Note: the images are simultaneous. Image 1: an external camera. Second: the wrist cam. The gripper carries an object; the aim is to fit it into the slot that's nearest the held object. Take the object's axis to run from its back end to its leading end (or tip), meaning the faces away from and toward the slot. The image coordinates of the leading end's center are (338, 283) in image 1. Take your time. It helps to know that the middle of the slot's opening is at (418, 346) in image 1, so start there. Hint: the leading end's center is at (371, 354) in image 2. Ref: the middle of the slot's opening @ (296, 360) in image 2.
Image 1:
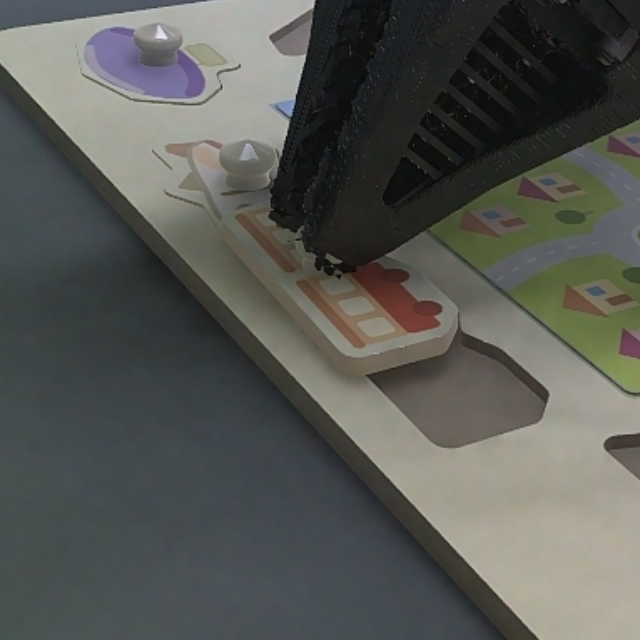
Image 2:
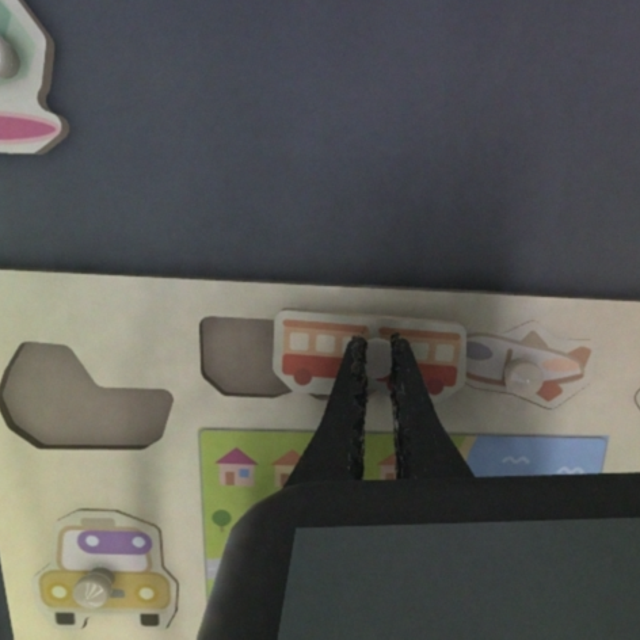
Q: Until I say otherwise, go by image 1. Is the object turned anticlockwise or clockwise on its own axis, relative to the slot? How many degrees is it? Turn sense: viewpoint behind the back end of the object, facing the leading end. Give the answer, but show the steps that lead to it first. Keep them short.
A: Across its leading end, its midline runs from (275, 298) to (399, 269)
Matched to the slot, that would run from (276, 299) to (398, 268)
So it's rolled about 1° clockwise
Answer: 1° clockwise
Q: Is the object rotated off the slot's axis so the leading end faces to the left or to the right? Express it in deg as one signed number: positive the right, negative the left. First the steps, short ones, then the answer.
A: Leading end at (338, 283)
10 mm back along its center line: (339, 239)
If it were straight, that would be at (340, 238)
The difference has a component of 0.6 px to the left
At about 5.18 px/mm, that's 0.6 / 5.18 = 0.1 mm
Its back end leans asin(0.1 / 10) = 1° that way, so its leading end points to the right
Answer: +1
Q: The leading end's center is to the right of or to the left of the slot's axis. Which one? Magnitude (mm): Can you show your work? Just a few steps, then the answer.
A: Leading end at (338, 283), slot at (418, 346)
Gap along the axis ≈ 1.8 mm
Pushed straight in, it lands at (338, 291)
Its miss has a component of 83.2 px to the left
Scale that way ≈ 5.21 px/mm
Offset = 83.2 / 5.21 = 16.0 mm
Answer: 16.0 mm left
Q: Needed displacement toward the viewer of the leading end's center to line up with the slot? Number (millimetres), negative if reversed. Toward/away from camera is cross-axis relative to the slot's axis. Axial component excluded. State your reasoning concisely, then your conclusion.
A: Image 1: leading end at (338, 283), slot at (418, 346)
Image 2: leading end at (371, 354), slot at (296, 360)
Let g be the gap along the axis, d the offset away from image 1's camera, and s the offset to the right in image 1
s ≈ -16.0 mm
In image 1 it looks 11.4 mm out along the axis: 0.85 g + 0.53 d + 0.02 s = 11.4
In image 2 it looks 21.6 mm across the axis (right is positive): 0.99 d - 0.17 s = 21.6
Solving: g = 1.9 mm, d = 19.1 mm
Answer: +19.1
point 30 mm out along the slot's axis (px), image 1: (427, 204)
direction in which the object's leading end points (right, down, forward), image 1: [-0.07, 0.88, 0.46]
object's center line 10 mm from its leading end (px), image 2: (372, 364)
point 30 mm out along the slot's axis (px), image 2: (279, 399)
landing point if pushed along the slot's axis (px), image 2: (371, 352)
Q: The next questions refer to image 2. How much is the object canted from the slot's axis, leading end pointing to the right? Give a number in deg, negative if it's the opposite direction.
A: 0
